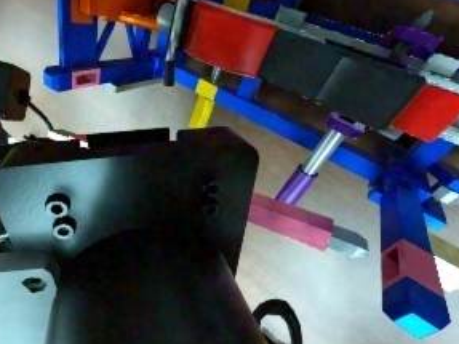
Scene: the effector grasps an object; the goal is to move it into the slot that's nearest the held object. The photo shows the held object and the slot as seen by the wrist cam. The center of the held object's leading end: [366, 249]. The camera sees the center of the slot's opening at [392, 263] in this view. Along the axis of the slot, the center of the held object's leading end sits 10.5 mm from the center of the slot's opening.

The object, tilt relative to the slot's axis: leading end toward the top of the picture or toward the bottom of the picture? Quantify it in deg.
14° up

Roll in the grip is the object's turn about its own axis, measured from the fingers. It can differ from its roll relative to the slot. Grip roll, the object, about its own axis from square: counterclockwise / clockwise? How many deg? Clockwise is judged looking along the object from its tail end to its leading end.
10° counterclockwise

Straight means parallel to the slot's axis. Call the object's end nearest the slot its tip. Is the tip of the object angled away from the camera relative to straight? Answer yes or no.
no

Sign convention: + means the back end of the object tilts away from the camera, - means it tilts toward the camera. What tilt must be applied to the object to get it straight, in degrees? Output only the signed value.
-6

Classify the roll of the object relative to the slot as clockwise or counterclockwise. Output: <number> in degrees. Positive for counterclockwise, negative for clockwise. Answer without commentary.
10

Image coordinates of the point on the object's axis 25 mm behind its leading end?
[300, 224]

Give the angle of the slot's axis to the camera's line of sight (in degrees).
68

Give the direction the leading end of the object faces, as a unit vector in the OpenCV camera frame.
[0.82, 0.30, -0.49]

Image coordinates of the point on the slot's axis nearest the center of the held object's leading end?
[364, 247]

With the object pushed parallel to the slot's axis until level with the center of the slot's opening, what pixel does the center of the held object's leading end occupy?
[394, 266]
